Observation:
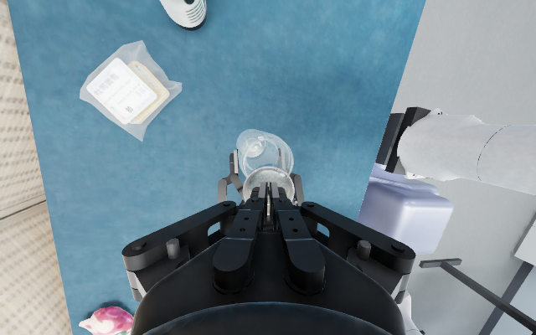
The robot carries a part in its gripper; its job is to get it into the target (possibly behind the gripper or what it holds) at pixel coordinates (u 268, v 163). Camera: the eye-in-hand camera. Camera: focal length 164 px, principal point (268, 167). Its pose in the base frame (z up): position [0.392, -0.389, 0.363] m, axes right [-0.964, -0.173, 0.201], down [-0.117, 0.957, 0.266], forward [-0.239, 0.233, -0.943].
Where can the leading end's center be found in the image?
(268, 184)

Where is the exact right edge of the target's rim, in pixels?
(291, 162)

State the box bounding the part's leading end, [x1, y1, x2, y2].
[247, 163, 290, 203]

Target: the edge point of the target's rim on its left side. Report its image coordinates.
(245, 164)

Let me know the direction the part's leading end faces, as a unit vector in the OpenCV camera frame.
[0.01, -0.25, 0.97]

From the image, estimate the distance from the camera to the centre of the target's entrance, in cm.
19.1 cm

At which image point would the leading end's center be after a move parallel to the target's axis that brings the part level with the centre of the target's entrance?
(266, 179)

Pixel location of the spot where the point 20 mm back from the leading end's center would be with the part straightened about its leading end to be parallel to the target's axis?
(272, 191)

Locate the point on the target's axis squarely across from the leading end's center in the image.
(271, 166)

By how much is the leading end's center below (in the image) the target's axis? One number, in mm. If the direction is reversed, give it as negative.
19.5

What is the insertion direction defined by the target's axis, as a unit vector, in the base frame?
[0.00, 0.00, -1.00]

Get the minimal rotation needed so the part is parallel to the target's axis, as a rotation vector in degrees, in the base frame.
[1, -12, 0]

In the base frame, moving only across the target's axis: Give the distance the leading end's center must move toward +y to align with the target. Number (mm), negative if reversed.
-19.8

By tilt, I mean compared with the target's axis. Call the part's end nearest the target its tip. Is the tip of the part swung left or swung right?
It's swung right.

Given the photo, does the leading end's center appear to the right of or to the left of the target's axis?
left

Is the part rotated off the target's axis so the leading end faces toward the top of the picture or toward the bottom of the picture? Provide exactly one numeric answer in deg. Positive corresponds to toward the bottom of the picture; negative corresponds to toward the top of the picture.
1
